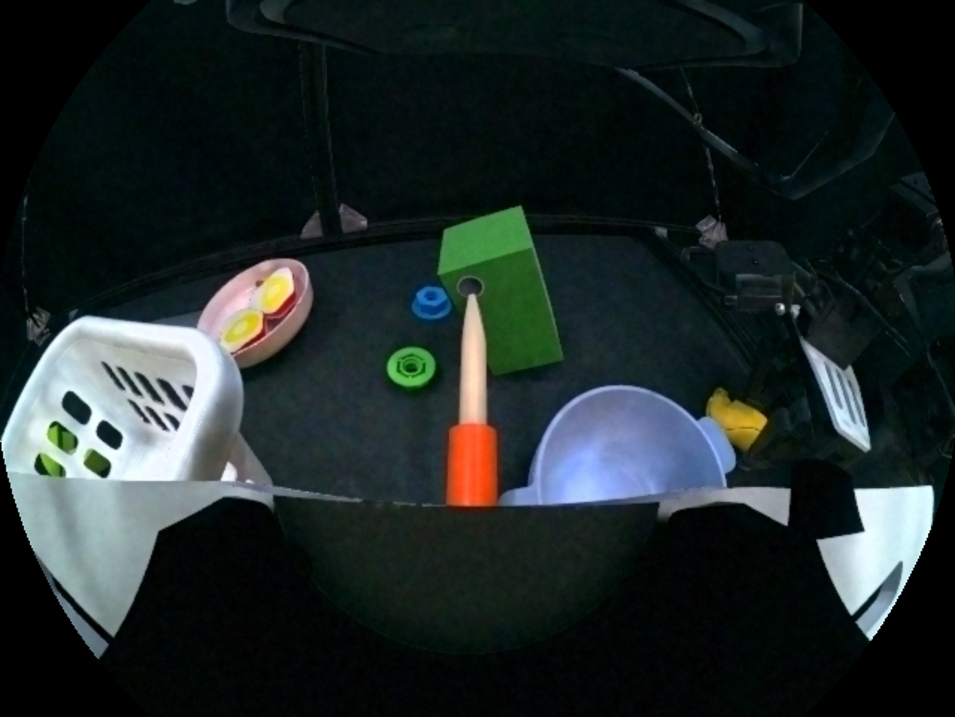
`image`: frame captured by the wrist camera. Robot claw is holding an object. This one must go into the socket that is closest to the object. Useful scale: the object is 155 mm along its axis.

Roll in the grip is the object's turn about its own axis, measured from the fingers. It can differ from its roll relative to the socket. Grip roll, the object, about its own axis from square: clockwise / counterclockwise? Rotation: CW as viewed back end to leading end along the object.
counterclockwise
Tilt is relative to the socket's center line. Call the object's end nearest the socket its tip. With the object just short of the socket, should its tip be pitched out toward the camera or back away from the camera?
Back away from the camera
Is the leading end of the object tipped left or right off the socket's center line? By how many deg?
right, 1 degree
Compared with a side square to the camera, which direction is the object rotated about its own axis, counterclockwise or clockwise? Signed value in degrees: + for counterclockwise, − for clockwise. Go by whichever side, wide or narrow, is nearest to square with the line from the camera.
+14
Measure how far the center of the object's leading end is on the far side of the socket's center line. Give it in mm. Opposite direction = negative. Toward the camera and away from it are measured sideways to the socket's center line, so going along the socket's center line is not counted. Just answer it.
+4.6
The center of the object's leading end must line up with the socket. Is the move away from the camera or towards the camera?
towards
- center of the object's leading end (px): (474, 301)
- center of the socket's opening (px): (470, 287)
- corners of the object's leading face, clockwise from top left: (468, 293), (474, 292), (480, 308), (474, 309)
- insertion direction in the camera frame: [-0.01, -0.78, 0.63]
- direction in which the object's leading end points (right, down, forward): [0.01, -0.83, 0.55]
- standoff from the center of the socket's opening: 6.8 mm
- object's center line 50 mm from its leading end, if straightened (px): (474, 374)
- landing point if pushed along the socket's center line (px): (474, 293)
